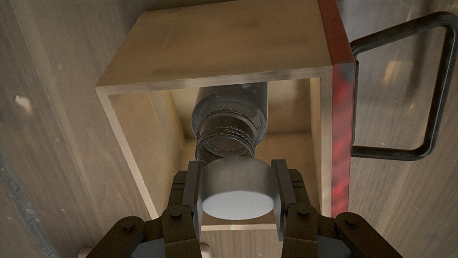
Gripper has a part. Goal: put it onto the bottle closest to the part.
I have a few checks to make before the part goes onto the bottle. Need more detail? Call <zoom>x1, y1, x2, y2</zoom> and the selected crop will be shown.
<zoom>180, 88, 350, 258</zoom>
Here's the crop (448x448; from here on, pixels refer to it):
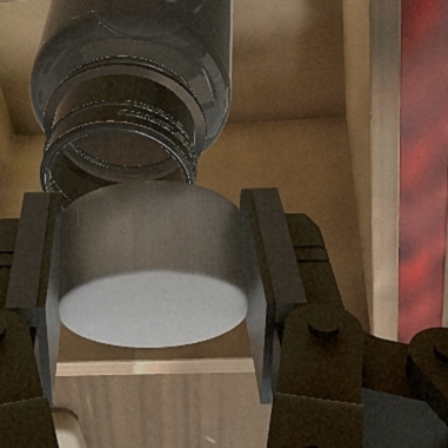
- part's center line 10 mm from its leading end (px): (151, 272)
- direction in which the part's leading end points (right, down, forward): [-0.02, -0.83, 0.56]

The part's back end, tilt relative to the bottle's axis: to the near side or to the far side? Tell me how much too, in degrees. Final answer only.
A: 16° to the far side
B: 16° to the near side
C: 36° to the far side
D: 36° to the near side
A

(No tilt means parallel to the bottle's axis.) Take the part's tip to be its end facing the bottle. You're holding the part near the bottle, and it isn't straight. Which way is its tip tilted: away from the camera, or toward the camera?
toward
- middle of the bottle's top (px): (116, 185)
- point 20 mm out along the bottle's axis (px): (106, 257)
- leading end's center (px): (150, 225)
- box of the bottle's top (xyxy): [38, 125, 194, 240]
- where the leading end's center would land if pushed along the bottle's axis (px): (154, 187)

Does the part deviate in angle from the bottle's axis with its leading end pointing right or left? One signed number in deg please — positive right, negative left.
-7

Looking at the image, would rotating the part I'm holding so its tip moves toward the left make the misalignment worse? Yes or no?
Yes

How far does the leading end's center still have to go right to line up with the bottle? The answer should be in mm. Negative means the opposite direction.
-7.8

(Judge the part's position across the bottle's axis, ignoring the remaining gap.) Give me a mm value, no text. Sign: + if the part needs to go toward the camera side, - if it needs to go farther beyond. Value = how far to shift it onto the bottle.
-0.7

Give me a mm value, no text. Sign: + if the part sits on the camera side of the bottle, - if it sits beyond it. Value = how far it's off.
0.7
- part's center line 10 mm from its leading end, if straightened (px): (146, 263)
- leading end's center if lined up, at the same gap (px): (111, 223)
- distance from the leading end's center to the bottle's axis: 7.9 mm
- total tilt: 18°
